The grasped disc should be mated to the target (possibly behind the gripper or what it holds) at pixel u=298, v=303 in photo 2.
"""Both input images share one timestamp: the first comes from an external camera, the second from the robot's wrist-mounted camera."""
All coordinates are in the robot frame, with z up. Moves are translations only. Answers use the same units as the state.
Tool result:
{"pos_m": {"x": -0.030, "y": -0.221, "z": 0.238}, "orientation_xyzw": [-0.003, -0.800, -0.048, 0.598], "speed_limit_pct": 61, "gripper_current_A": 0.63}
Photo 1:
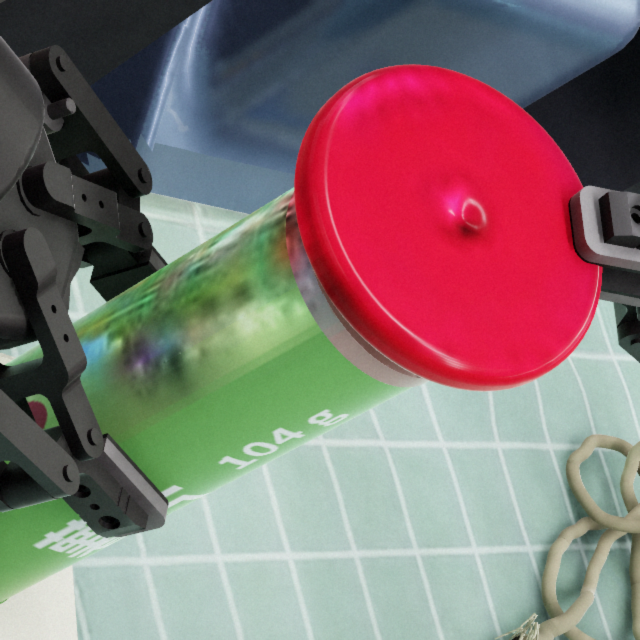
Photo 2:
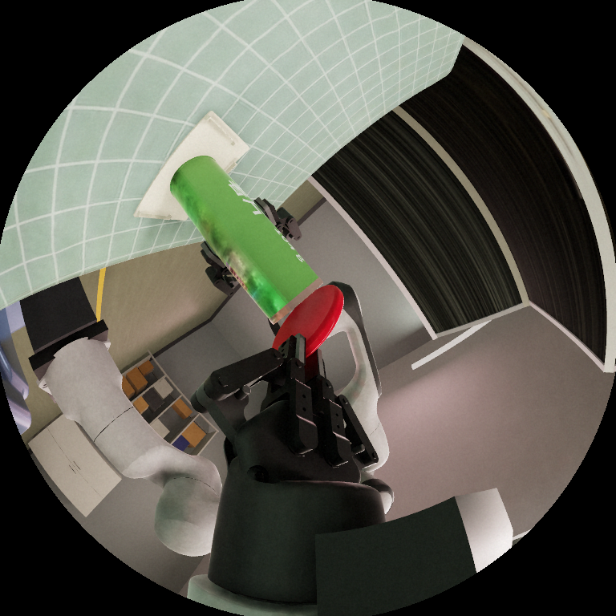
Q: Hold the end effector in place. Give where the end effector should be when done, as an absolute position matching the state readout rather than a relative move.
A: {"x": -0.030, "y": -0.221, "z": 0.238}
